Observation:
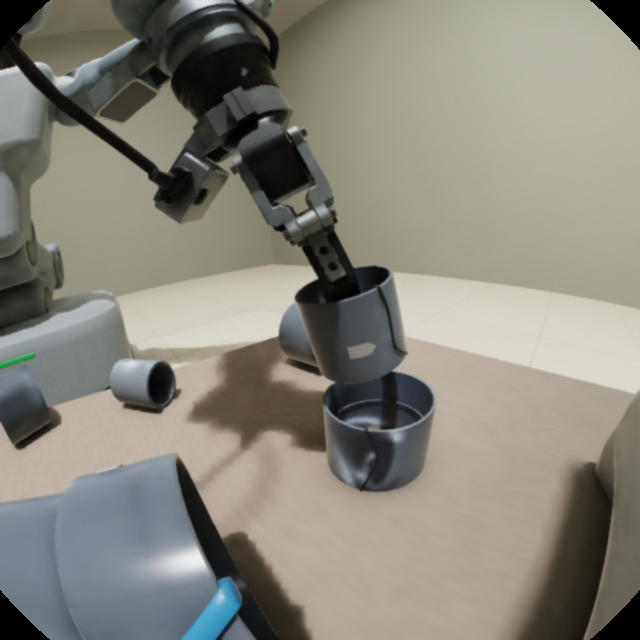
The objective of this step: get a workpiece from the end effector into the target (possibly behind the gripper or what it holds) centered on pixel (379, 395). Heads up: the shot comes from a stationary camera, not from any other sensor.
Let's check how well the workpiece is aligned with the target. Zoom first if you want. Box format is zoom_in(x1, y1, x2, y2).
zoom_in(250, 230, 490, 470)
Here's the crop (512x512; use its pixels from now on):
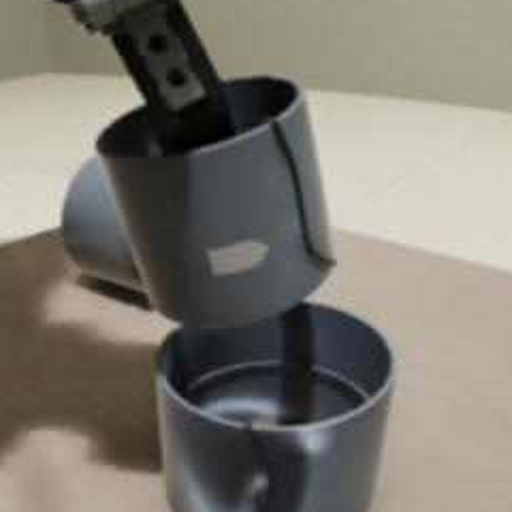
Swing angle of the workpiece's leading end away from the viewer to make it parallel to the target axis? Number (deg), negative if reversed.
-8
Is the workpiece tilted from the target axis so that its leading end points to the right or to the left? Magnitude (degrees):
right, 12 deg
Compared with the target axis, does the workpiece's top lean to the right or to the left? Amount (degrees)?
left, 12 deg
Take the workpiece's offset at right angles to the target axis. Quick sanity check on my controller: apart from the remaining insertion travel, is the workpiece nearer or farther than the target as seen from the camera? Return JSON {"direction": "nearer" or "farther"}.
{"direction": "farther"}
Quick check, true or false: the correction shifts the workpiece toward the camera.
True
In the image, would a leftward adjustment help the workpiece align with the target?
No
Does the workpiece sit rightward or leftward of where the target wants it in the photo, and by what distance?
Leftward, 13 mm
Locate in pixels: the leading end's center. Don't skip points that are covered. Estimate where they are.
[242, 269]
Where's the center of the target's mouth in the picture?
[276, 353]
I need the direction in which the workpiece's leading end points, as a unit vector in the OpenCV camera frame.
[0.29, 0.88, 0.38]
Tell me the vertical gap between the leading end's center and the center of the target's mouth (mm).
30 mm
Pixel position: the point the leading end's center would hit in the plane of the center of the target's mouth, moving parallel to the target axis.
[242, 341]
